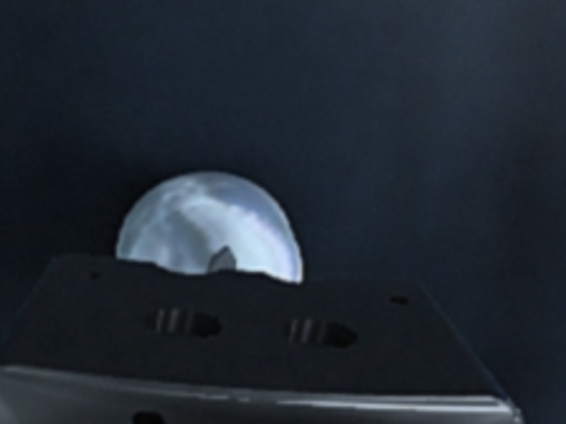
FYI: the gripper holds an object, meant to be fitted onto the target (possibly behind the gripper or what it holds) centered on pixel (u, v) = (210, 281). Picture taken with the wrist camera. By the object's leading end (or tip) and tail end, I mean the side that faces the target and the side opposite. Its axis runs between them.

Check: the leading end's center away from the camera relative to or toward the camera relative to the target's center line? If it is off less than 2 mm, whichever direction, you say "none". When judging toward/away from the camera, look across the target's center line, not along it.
toward

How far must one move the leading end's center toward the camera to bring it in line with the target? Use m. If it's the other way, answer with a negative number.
-0.003

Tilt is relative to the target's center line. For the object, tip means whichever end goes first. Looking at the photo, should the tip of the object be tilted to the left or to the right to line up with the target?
To the left.

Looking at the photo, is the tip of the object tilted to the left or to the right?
To the right.
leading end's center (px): (215, 288)
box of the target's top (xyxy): [119, 198, 300, 355]
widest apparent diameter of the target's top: 181 px
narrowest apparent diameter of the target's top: 156 px
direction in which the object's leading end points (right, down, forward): [0.01, -0.21, 0.98]
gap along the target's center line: 0.008 m
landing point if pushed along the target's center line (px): (211, 269)
